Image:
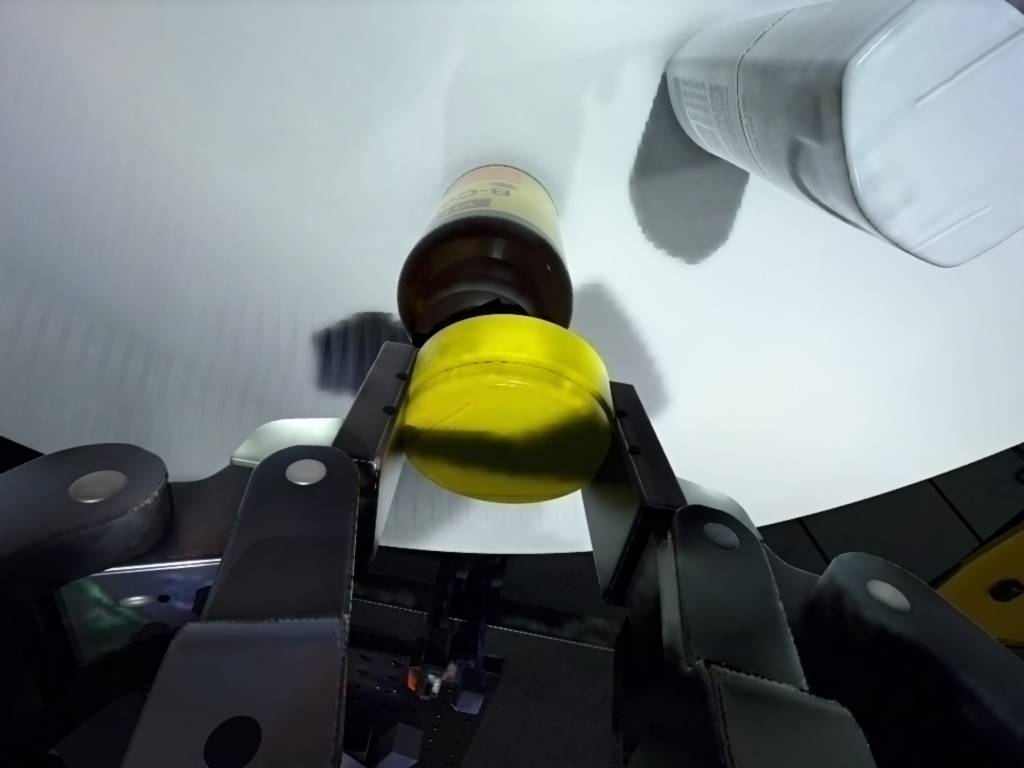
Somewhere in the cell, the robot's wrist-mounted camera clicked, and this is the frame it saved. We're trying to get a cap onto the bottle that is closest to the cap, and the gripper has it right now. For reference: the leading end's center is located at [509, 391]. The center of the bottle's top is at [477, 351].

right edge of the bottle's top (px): [543, 359]
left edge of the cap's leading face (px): [411, 379]
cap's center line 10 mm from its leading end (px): [505, 430]
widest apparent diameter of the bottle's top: 133 px
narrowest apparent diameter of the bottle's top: 115 px
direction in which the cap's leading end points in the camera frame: [0.07, -0.73, 0.68]
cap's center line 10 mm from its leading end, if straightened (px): [508, 421]
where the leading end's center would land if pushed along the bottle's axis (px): [511, 345]

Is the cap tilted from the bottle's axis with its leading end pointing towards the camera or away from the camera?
towards

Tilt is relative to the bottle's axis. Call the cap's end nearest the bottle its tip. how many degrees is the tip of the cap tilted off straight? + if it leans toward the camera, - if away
+14°

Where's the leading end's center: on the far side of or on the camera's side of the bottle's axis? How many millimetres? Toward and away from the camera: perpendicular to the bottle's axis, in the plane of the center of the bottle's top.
2.9 mm to the camera's side

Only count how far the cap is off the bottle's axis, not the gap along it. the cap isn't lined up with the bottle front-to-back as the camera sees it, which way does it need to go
back, away from the camera
